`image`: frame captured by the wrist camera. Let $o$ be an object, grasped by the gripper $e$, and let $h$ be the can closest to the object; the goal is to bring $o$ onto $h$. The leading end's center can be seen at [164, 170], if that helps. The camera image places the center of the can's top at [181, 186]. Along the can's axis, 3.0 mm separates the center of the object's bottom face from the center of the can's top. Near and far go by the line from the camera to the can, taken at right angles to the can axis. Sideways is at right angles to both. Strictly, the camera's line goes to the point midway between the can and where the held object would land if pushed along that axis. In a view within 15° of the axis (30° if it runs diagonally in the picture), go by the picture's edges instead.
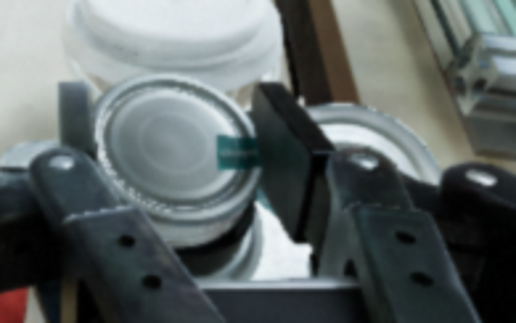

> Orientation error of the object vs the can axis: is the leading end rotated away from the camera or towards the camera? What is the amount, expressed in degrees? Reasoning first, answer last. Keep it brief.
If it were straight, the object would be seen about 38° from end-on
It's seen about 34° from end-on
Its top leans 38 - 34 = 4° towards the camera, so its leading end points away from the camera
Answer: away, 4°

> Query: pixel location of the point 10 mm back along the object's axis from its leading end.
[172, 148]

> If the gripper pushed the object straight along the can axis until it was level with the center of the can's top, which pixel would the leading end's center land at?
[161, 177]
